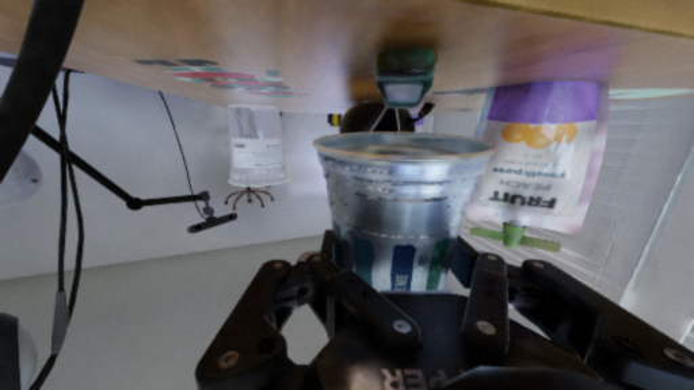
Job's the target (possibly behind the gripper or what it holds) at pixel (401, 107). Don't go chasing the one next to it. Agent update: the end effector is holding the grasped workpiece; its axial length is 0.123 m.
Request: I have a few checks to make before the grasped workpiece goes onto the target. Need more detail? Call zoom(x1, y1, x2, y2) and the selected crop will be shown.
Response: zoom(240, 0, 550, 310)
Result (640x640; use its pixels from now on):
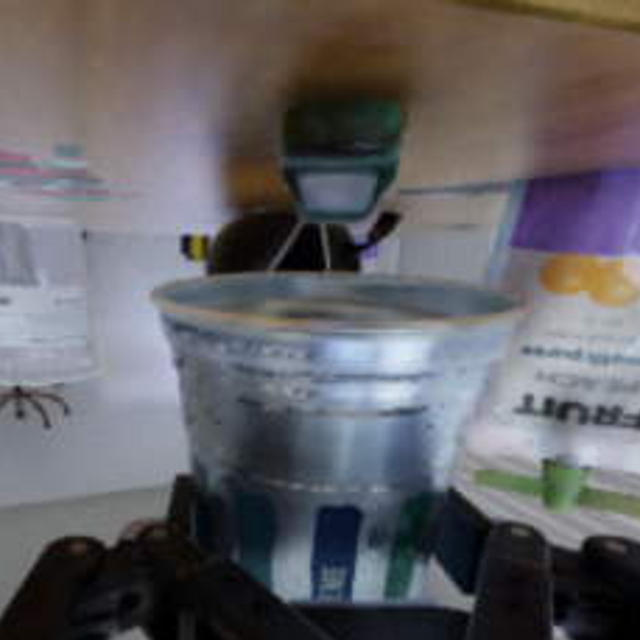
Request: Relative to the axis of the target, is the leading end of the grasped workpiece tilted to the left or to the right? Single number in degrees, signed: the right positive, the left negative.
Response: 0
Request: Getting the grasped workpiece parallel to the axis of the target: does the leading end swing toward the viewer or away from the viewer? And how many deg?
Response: away, 4°
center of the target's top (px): [333, 222]
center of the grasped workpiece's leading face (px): [326, 287]
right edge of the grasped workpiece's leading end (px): [520, 292]
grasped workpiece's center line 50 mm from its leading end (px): [313, 450]
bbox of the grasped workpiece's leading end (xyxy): [150, 270, 532, 322]
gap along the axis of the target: 0.0166 m
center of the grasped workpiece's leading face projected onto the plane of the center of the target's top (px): [331, 222]
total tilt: 4°
